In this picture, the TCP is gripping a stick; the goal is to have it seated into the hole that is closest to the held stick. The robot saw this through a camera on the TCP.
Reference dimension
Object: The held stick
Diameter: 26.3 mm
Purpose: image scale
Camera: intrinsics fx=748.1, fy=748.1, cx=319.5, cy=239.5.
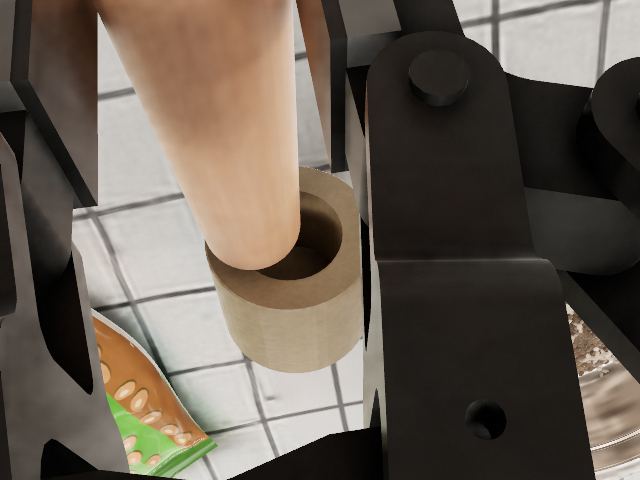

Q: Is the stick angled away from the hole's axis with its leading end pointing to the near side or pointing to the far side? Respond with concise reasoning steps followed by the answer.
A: If it were straight, the stick would be seen about 33° from end-on
It's seen about 18° from end-on
Its rear end leans 33 - 18 = 15° to the near side, so its leading end points to the far side
Final answer: Far side
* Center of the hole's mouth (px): (289, 233)
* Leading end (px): (252, 225)
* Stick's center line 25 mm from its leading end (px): (244, 193)
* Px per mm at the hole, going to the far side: 3.0
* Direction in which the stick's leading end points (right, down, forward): [-0.01, 0.28, 0.96]
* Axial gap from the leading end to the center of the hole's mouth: 5.4 mm
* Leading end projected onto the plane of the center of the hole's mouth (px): (254, 235)
